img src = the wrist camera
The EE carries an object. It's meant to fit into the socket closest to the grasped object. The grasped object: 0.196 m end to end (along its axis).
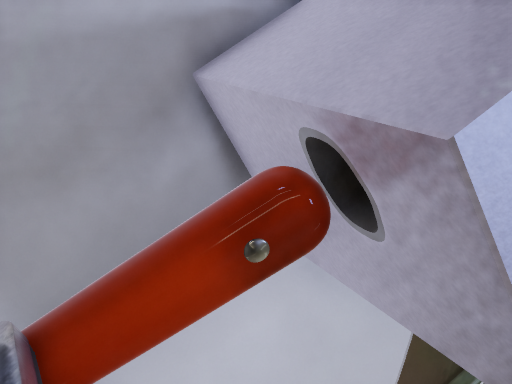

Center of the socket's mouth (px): [340, 185]
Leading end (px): [322, 188]
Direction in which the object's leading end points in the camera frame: [0.85, -0.53, 0.01]
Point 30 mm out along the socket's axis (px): [221, 275]
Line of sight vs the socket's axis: 71.4 degrees
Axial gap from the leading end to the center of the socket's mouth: 5 mm
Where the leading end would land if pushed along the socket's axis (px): [343, 172]
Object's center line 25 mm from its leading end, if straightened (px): [217, 267]
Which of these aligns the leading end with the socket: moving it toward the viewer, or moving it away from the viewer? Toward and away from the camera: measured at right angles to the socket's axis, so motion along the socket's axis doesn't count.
Away
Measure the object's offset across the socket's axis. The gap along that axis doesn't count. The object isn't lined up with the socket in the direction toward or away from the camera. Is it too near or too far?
Too near
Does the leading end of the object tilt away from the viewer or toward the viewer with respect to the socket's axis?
Toward
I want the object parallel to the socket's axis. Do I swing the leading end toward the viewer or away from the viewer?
Away
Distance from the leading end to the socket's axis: 6 mm
